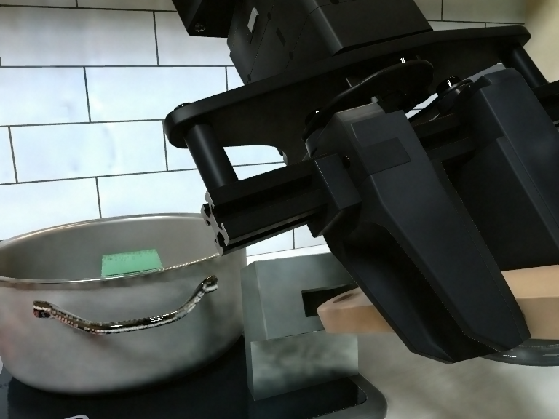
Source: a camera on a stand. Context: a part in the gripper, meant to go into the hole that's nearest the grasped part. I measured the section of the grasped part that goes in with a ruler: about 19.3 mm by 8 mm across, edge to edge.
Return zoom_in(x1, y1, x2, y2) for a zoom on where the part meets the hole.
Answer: zoom_in(260, 240, 390, 370)
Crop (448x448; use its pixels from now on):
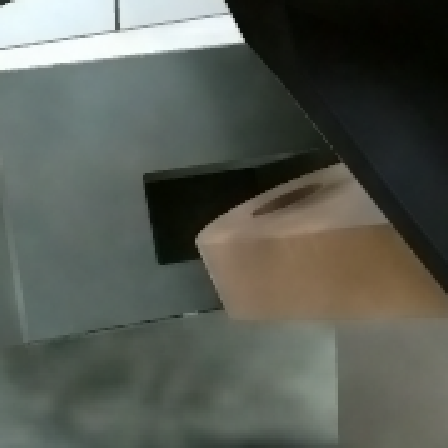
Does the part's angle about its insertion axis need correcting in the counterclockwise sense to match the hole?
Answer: No.
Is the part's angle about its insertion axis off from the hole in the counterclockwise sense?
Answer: Yes.
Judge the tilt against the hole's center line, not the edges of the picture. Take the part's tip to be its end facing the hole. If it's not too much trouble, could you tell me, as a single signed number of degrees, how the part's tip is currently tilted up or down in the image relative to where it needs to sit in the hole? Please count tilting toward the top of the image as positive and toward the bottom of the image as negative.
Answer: +4°
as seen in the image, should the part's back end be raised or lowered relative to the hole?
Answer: it should be raised.
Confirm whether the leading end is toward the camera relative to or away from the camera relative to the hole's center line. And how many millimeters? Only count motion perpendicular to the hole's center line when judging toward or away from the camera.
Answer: Toward, 0.6 mm
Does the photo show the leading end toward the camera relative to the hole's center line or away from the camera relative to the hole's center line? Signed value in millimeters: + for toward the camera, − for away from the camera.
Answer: +0.6
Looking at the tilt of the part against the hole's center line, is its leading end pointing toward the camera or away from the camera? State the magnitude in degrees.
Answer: 0°
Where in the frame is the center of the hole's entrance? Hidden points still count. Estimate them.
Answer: (241,205)
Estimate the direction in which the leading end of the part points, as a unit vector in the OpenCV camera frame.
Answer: [-0.34, 0.20, 0.92]
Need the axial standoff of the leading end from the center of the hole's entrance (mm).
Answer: 3.4 mm
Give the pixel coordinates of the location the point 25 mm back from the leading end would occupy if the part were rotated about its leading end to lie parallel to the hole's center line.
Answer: (383,214)
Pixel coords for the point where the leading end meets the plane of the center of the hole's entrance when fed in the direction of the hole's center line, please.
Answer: (244,242)
